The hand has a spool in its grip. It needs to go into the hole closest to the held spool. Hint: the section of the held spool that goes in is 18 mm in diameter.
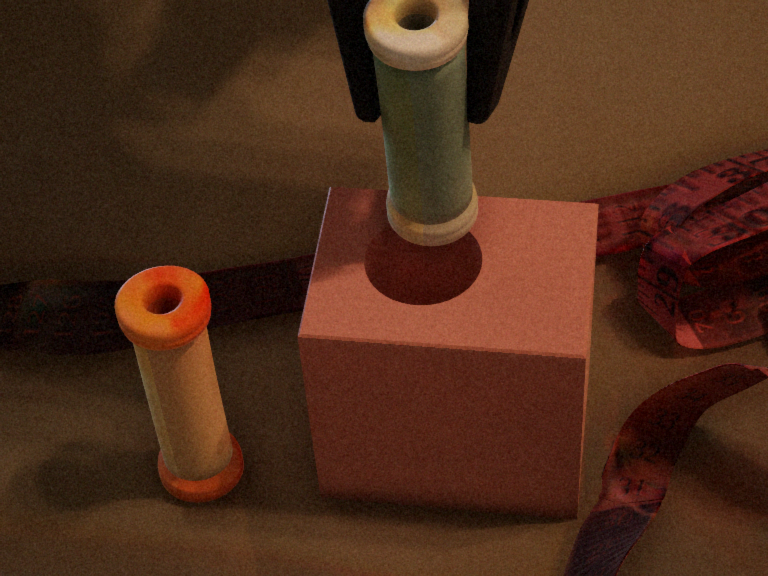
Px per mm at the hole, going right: 5.1
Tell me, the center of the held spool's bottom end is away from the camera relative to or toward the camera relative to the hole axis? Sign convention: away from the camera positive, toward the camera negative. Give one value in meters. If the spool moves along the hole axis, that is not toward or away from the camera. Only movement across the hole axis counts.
0.0086
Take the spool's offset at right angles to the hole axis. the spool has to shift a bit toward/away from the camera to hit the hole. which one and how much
toward, 8.6 mm
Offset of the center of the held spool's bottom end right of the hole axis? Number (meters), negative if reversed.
0.0024
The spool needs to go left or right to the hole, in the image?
Left
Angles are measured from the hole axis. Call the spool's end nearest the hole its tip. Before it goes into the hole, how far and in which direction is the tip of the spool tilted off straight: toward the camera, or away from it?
5° away from the camera
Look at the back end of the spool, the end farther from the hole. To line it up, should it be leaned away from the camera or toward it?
Away
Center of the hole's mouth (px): [423, 259]
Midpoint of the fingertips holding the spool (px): [427, 115]
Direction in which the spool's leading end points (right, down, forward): [0.07, 0.58, 0.81]
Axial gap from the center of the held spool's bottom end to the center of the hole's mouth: 0.0041 m
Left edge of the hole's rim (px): [364, 262]
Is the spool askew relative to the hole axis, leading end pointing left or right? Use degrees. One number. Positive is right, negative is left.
1
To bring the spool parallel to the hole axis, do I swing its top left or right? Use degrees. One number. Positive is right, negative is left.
1
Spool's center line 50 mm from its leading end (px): [417, 39]
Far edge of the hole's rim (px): [421, 216]
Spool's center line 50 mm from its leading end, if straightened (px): [423, 22]
